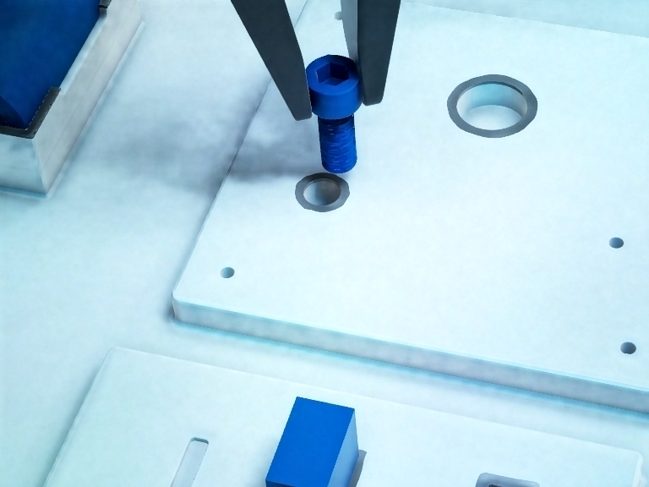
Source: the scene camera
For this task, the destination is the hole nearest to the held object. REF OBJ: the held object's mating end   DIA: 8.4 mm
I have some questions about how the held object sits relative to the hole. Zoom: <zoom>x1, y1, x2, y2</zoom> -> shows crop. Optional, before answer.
<zoom>200, 50, 400, 250</zoom>
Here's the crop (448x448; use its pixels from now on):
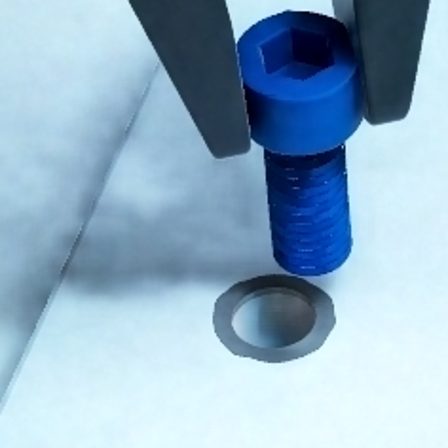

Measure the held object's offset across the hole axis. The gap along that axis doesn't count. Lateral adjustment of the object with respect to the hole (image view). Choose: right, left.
Left

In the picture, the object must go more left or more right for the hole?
More left

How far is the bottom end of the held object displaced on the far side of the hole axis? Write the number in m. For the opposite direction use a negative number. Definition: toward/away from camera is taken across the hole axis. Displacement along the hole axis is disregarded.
0.0040

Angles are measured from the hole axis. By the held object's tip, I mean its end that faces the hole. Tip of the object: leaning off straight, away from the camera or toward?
Away
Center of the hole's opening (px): (273, 317)
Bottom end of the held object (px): (312, 250)
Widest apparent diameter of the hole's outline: 85 px
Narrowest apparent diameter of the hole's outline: 60 px
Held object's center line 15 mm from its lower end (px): (304, 151)
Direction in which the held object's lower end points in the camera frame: [0.06, 0.64, 0.77]
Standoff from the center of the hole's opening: 0.0053 m
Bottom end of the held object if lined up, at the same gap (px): (270, 282)
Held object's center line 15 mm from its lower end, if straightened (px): (304, 146)
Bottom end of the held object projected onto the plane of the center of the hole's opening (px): (315, 286)
